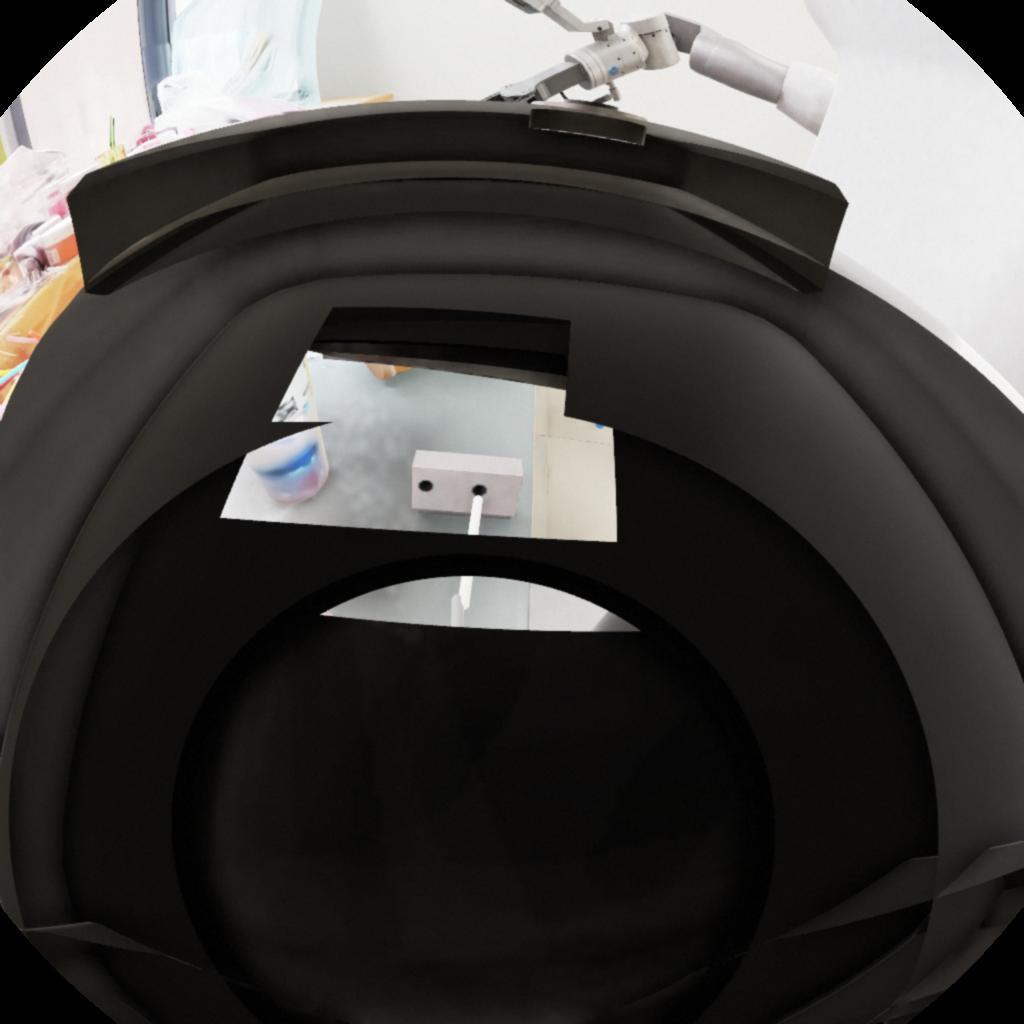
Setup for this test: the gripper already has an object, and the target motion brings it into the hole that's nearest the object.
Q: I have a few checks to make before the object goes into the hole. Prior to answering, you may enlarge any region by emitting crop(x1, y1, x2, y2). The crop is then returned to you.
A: crop(440, 440, 540, 540)
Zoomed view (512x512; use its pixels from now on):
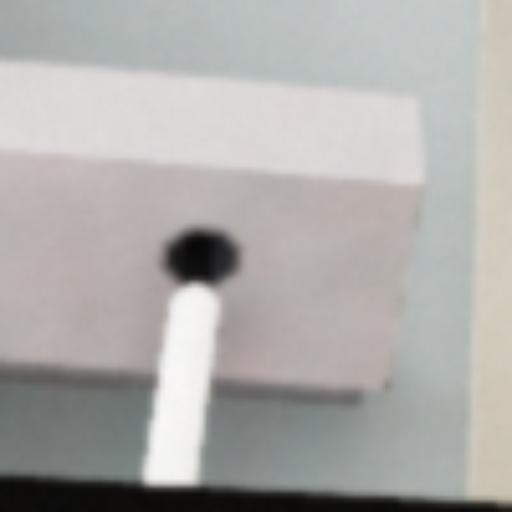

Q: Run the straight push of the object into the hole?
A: Yes. It's lined up and straight, so slide it straight in.

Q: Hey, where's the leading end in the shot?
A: x=195, y=294

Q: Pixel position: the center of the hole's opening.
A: x=201, y=257

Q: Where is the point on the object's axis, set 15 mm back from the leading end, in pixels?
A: x=192, y=369

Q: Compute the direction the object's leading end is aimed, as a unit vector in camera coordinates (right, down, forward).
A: [-0.03, -0.64, 0.77]

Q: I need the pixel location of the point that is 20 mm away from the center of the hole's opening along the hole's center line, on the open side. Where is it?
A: x=197, y=353

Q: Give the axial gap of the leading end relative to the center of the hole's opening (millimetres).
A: 7.9

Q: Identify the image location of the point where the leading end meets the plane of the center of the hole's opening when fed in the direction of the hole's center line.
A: x=196, y=258

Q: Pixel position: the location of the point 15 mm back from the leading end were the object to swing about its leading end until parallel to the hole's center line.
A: x=192, y=368
